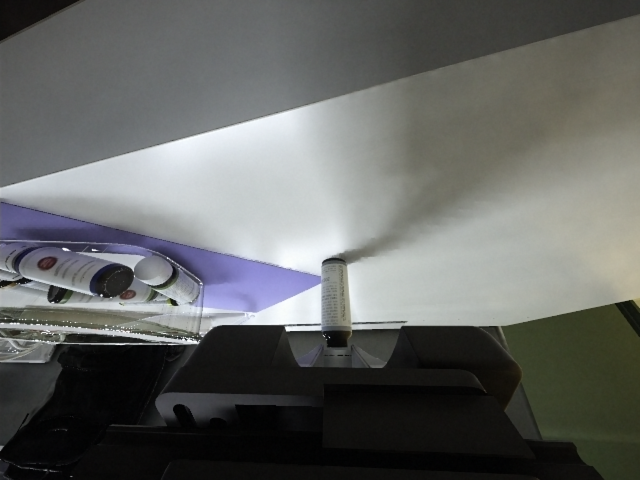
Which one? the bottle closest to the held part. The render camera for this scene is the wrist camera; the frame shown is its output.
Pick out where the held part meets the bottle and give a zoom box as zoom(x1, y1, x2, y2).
zoom(290, 300, 390, 400)
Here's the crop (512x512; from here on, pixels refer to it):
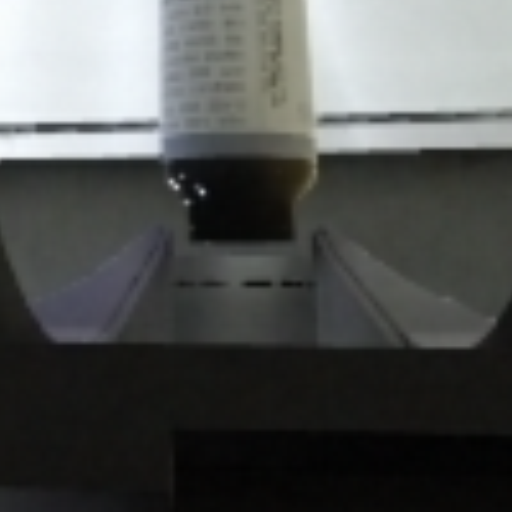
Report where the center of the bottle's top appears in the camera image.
[241, 242]
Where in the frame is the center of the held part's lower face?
[242, 257]
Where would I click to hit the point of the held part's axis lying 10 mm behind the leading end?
[244, 338]
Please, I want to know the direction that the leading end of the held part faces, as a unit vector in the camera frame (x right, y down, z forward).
[0.01, -0.86, 0.51]
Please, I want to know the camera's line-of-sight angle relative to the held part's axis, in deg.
88.8°
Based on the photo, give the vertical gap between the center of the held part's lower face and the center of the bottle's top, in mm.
1.9 mm
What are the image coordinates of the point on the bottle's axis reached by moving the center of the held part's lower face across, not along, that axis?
[242, 257]
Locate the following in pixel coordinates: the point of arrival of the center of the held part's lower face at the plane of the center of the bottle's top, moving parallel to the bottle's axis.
[241, 242]
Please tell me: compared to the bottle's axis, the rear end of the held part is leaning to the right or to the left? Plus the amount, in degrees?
Left, 0.7°
